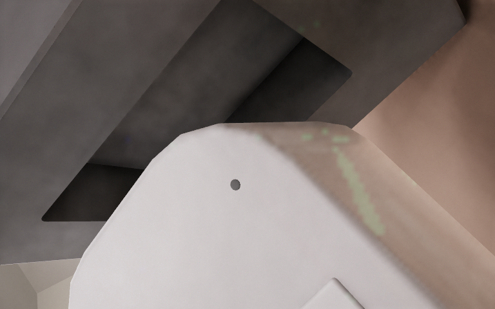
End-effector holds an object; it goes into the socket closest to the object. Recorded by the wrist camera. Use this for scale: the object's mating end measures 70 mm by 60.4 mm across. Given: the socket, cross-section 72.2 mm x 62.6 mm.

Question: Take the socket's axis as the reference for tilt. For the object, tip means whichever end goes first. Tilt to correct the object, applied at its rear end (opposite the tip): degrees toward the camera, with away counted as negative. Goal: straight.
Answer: 9°
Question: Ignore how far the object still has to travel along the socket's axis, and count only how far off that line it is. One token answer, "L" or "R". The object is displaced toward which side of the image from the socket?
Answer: L
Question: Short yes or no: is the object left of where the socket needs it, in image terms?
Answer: Yes
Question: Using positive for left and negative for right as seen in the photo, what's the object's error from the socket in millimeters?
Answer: +10.8 mm
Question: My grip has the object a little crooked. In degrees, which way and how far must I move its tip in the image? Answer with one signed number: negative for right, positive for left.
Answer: -10°
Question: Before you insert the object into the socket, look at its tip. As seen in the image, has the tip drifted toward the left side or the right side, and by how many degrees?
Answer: The left side, 10 degrees
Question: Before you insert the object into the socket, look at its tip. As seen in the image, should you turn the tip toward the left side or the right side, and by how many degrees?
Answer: The right side, 10 degrees
